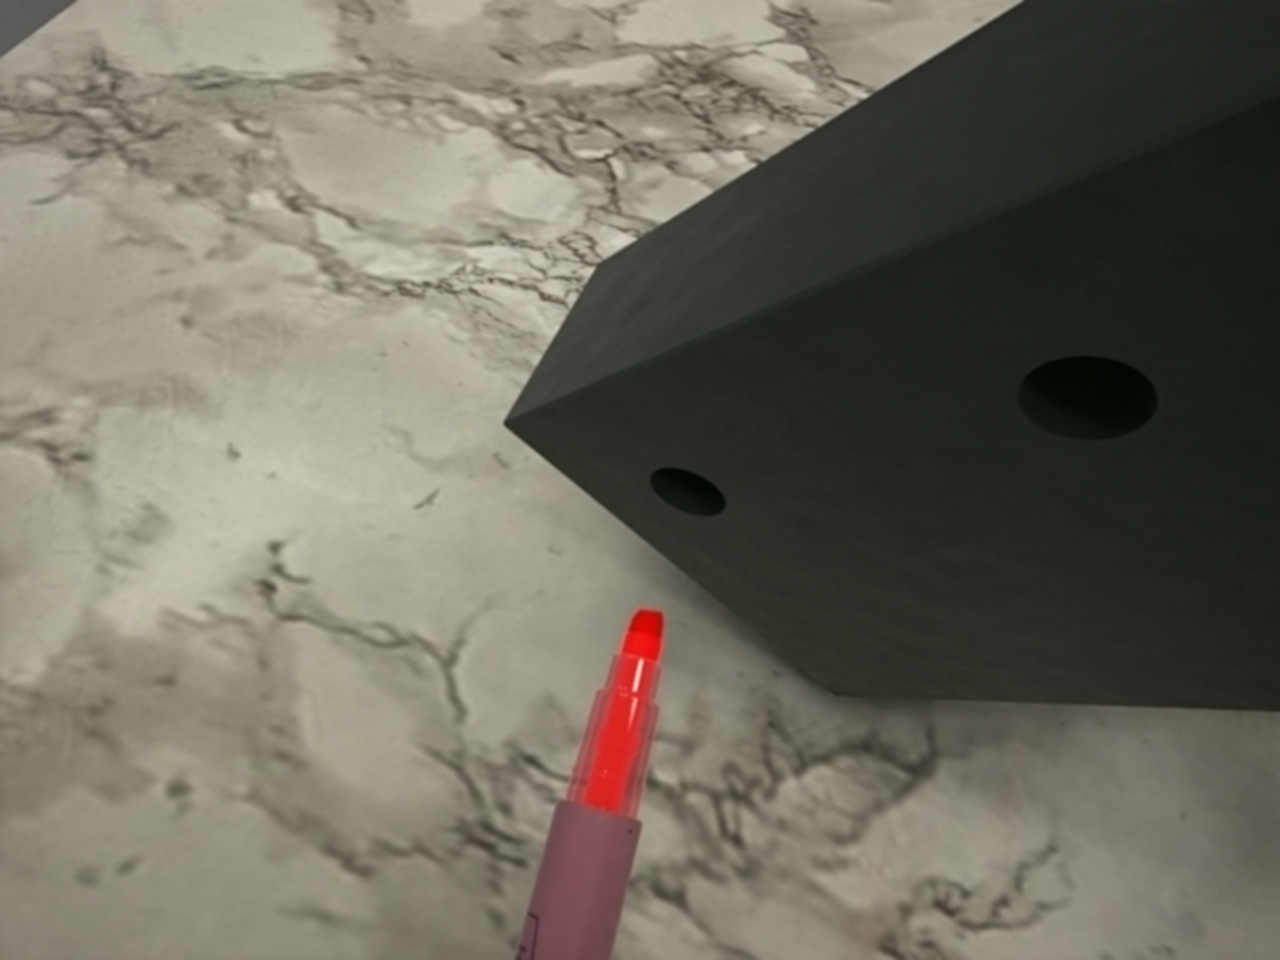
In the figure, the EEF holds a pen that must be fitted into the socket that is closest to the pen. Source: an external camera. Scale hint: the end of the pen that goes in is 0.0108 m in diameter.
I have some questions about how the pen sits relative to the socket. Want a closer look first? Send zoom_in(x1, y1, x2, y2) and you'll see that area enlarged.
zoom_in(380, 340, 1000, 960)
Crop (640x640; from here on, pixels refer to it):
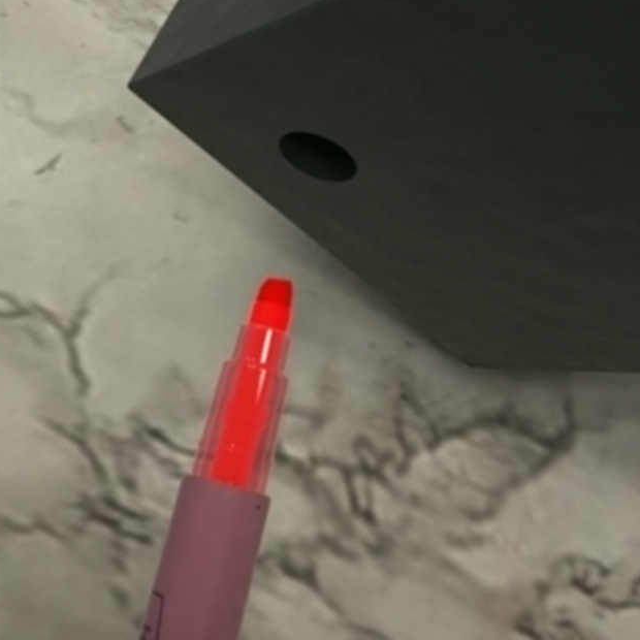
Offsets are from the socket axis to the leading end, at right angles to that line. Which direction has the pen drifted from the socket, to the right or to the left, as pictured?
It has drifted to the right.
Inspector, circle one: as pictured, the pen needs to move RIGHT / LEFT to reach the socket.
Left
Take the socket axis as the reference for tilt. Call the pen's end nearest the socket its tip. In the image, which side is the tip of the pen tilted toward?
Left
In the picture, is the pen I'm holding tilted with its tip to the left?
Yes
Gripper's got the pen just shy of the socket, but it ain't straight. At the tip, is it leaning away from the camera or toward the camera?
Toward
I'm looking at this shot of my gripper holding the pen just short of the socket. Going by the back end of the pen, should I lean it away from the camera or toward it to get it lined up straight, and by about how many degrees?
Toward the camera, 7.3°
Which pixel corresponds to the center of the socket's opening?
(317, 157)
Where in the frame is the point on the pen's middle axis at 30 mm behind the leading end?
(218, 521)
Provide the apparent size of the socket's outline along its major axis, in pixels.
84 px
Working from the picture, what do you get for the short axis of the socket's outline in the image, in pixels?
41 px
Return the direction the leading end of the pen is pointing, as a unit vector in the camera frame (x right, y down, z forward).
[0.25, -0.90, 0.37]
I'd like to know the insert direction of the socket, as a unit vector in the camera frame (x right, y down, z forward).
[0.38, -0.79, 0.48]
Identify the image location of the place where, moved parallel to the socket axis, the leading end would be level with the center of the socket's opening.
(329, 161)
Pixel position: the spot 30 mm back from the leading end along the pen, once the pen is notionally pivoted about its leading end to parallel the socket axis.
(182, 505)
